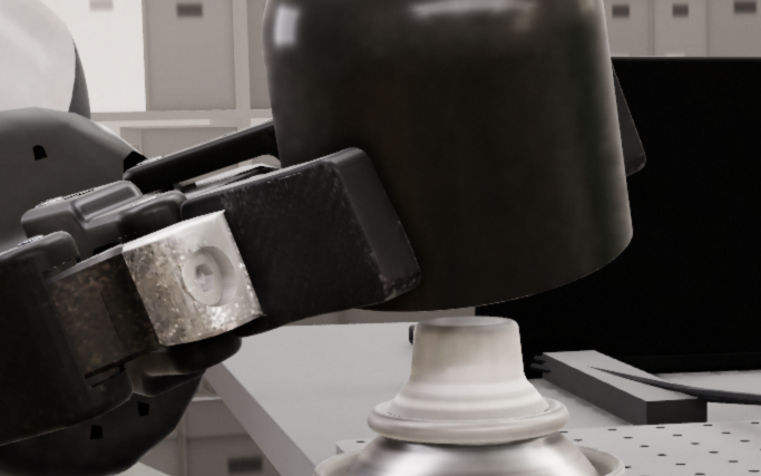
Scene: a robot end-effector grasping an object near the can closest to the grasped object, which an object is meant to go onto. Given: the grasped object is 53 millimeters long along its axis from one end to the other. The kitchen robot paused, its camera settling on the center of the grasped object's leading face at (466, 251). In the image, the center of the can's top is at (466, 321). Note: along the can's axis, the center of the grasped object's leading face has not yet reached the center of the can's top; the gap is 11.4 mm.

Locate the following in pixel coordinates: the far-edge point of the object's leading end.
(460, 203)
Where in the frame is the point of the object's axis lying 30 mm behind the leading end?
(438, 64)
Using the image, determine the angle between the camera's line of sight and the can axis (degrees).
83°
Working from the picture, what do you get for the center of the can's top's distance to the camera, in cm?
31.8 cm
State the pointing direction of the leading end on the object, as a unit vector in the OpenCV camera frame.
[0.13, 0.92, 0.36]
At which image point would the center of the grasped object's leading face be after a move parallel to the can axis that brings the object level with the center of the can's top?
(467, 323)
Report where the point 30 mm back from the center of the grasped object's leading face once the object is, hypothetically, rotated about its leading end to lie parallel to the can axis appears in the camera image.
(462, 58)
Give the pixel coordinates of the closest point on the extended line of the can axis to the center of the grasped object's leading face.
(465, 249)
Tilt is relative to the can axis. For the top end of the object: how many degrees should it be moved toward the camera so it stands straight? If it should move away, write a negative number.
-14°
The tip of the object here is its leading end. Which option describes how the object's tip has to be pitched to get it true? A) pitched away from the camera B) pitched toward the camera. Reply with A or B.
B
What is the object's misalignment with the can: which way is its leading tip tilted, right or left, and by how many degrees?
Right, 7 degrees
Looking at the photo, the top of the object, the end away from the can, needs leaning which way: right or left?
right
